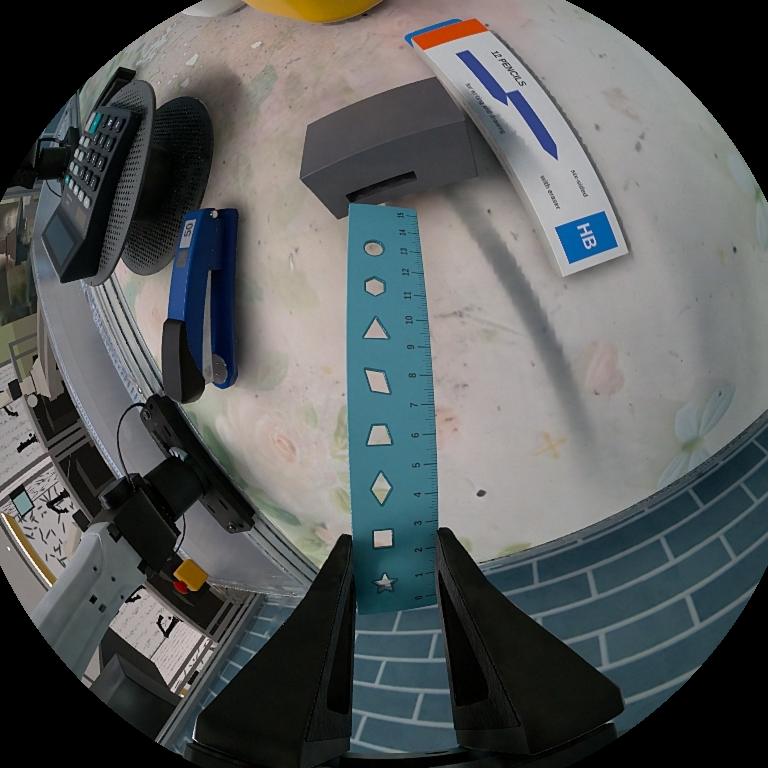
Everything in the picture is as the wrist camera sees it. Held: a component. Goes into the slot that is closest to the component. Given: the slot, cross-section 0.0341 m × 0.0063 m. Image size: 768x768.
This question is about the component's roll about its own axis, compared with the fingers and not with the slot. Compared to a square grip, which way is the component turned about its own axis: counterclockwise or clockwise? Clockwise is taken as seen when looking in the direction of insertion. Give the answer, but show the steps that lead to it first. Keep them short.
Across its leading end, its midline runs from (349, 204) to (415, 210)
Square in the fingers, that would run from (349, 208) to (416, 206)
So it's rolled about 10° clockwise
=> Clockwise

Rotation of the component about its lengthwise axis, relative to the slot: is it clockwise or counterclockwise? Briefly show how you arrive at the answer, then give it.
Across its leading end, its midline runs from (349, 204) to (415, 210)
Matched to the slot, that would run from (352, 216) to (415, 197)
So it's rolled about 32° clockwise
=> Clockwise

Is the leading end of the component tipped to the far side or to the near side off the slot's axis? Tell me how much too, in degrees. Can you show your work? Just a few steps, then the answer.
Leading end at (383, 206)
50 mm back along its center line: (387, 307)
If it were straight, that would be at (396, 305)
The difference has a component of 0.6 px to the far side
At about 1.21 px/mm, that's 0.6 / 1.21 = 0.5 mm
Its tail end leans asin(0.5 / 50) = 1° that way, so its leading end points to the near side
=> 1° to the near side

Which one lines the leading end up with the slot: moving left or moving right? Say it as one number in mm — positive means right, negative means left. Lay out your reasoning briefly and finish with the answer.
Leading end at (383, 206), slot at (380, 186)
Gap along the axis ≈ 14.2 mm
Pushed straight in, it lands at (380, 186)
Its miss has a component of 0.6 px left
Scale that way ≈ 2.18 px/mm
Offset = 0.6 / 2.18 = 0.3 mm
=> 0.3

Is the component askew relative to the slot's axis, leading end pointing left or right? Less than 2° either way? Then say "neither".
Right

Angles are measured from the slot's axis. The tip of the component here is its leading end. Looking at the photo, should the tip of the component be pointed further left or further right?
It should be pointed further left.
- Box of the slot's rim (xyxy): [344, 170, 417, 203]
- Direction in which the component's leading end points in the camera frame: [-0.03, -0.98, 0.17]
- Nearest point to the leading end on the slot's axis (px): (383, 206)
